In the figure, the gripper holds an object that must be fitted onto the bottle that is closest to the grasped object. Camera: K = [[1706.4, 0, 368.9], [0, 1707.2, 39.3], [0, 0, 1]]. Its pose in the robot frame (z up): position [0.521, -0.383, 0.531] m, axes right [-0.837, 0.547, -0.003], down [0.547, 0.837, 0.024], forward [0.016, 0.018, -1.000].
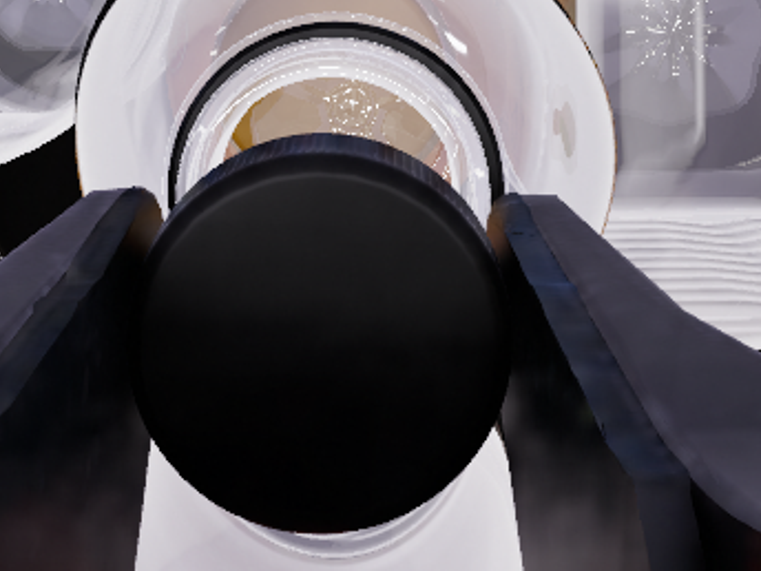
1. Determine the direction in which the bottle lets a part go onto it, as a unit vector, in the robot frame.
[0.00, 0.00, -1.00]
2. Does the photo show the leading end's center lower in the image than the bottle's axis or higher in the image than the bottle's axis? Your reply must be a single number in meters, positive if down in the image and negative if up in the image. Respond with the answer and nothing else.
0.008
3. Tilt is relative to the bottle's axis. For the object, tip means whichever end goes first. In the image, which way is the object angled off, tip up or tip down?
Tip up
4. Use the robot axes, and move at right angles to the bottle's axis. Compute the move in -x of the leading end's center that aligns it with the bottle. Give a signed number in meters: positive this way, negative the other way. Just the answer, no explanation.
0.005
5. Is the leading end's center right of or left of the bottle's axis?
left
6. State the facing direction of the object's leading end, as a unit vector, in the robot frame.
[-0.02, -0.04, -1.00]
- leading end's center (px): (322, 313)
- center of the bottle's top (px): (331, 205)
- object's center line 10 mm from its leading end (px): (319, 344)
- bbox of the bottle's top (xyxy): [184, 57, 478, 351]
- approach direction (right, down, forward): [0.00, -0.02, 1.00]
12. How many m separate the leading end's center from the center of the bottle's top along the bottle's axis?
Can't tell exactly from nearly end-on: roughly 0.000 to 0.011 m. A look from the side would help.
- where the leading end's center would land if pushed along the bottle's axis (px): (324, 305)
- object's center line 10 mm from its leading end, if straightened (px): (318, 338)
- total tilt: 3°
